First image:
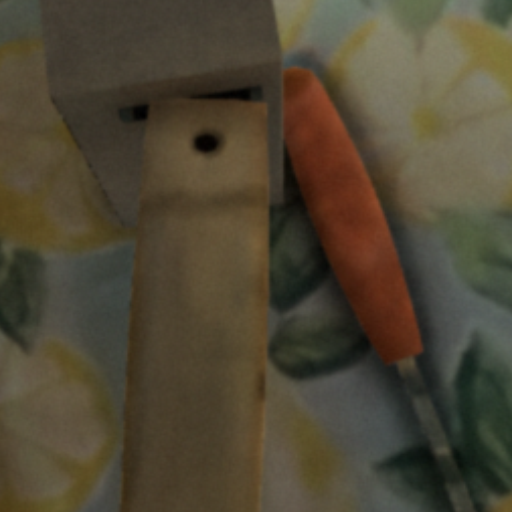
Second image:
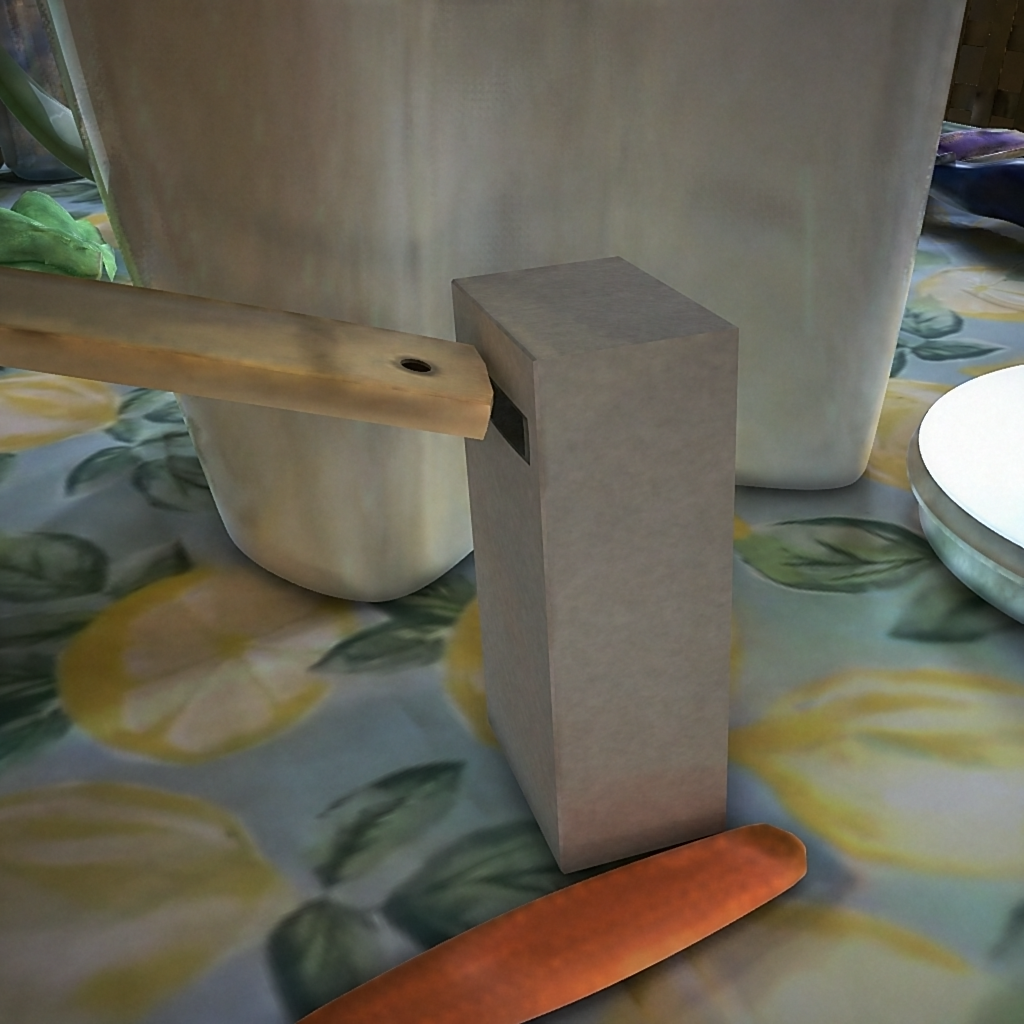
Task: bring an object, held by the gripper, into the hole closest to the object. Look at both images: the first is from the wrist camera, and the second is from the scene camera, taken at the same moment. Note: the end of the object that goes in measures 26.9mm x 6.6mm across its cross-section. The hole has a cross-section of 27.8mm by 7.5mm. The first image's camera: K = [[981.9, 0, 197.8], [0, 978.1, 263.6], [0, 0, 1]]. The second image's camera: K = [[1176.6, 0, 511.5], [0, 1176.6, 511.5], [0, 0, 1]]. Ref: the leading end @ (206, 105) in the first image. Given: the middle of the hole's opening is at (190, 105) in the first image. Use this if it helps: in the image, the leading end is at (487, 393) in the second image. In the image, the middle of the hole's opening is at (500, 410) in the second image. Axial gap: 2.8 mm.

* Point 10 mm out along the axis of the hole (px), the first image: (196, 145)
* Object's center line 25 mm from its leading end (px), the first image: (203, 197)
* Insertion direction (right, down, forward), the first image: [-0.14, -0.96, 0.26]
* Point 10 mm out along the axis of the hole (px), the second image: (443, 420)
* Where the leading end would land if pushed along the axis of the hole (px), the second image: (504, 390)
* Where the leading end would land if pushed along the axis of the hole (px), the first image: (204, 93)
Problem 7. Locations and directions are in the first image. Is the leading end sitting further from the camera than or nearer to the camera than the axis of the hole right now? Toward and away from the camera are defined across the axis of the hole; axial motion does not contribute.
Nearer
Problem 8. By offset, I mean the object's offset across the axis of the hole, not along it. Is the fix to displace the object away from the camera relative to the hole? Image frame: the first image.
Yes
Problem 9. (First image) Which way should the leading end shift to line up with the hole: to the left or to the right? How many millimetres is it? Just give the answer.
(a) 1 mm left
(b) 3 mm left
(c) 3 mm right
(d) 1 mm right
b
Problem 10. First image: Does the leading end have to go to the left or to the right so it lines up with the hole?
Left
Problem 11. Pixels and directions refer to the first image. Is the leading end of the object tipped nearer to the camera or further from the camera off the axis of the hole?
Further
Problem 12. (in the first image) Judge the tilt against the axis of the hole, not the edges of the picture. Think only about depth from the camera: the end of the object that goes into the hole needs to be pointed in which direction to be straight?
Toward the camera
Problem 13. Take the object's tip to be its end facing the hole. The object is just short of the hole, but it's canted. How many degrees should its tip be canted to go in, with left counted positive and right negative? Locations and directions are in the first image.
+8°
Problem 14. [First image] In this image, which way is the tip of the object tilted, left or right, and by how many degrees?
Right, 8 degrees
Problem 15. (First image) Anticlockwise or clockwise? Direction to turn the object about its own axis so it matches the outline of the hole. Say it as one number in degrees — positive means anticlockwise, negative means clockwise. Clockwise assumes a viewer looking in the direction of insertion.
5
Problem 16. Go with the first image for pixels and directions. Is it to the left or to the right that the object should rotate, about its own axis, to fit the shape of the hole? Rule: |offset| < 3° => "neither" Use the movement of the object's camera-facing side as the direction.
Left
